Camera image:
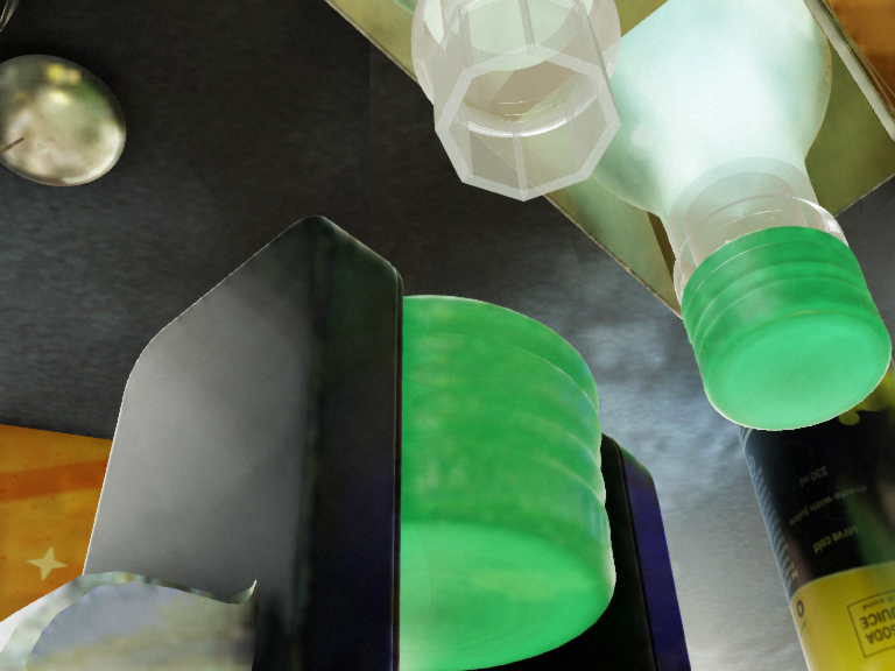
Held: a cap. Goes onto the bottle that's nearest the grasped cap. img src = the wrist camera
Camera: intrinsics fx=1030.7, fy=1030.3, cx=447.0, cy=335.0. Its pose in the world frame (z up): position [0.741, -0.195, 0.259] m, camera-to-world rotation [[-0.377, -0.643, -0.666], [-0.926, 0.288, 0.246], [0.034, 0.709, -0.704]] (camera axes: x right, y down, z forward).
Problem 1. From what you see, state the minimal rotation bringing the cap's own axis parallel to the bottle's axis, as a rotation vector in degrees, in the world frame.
[3, 4, 0]

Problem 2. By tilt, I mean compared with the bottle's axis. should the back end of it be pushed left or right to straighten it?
right

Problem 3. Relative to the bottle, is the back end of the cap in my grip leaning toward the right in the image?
No
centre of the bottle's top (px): (528, 127)

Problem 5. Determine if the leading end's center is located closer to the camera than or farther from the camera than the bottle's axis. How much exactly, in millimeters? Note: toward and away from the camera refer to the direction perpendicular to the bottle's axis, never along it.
5.6 mm closer

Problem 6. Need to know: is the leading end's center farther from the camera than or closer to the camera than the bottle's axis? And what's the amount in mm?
5.6 mm closer
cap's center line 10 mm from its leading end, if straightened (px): (432, 496)

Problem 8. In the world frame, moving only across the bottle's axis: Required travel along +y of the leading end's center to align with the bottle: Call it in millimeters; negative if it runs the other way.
-9.1

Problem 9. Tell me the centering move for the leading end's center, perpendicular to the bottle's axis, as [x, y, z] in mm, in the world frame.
[-8.5, -9.1, 0.0]
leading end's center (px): (429, 390)

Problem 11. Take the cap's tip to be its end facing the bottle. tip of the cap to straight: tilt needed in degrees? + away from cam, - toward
+5°

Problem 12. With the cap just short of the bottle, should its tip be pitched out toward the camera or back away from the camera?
Back away from the camera
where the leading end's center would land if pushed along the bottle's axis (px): (420, 94)
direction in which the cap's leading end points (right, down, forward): [-0.01, -0.77, 0.64]
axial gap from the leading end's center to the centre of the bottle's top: 42.0 mm
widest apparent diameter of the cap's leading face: 326 px
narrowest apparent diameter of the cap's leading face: 194 px
